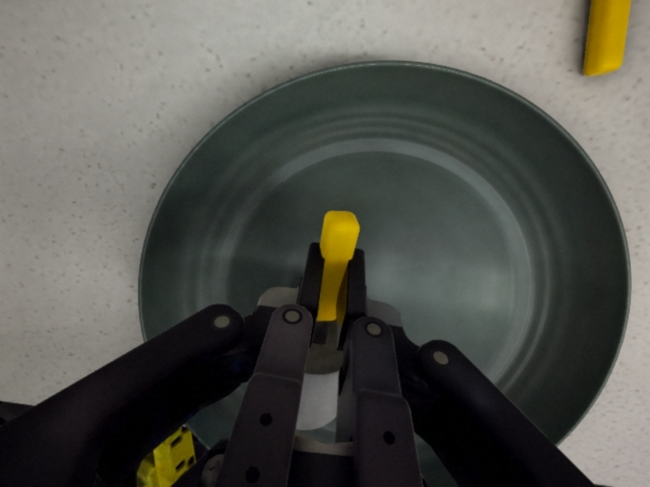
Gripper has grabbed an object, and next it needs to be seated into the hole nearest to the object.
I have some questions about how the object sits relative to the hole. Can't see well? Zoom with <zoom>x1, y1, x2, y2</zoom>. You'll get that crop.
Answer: <zoom>230, 200, 380, 350</zoom>
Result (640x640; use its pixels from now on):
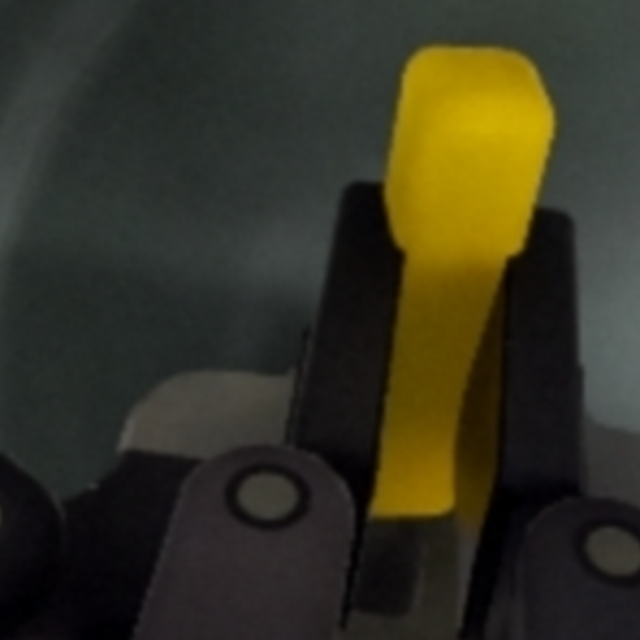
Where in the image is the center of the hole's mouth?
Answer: (360, 559)
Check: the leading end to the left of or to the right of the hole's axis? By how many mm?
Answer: 2.2 mm right
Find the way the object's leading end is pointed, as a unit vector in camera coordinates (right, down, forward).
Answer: [-0.15, 0.80, 0.58]
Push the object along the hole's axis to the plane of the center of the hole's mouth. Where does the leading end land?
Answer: (386, 532)
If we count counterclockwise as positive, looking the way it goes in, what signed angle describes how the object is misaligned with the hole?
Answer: 14°
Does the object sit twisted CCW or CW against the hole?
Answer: It sits twisted 14° CCW.
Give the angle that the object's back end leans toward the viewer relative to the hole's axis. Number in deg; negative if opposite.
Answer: 4
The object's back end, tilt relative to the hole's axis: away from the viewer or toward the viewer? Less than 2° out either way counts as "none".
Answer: toward
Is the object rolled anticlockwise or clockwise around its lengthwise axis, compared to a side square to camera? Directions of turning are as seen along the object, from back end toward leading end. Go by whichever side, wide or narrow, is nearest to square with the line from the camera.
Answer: anticlockwise
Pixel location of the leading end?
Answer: (396, 483)
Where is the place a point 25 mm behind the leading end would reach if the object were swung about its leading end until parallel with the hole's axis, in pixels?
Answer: (433, 301)
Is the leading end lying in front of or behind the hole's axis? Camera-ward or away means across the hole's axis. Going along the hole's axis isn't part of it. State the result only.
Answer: behind
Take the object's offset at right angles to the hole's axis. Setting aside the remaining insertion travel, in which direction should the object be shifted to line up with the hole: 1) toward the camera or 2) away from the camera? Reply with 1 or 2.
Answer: 1
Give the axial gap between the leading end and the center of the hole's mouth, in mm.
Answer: 7.6
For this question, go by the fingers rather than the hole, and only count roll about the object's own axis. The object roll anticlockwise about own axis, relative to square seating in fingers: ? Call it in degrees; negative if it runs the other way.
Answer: 14
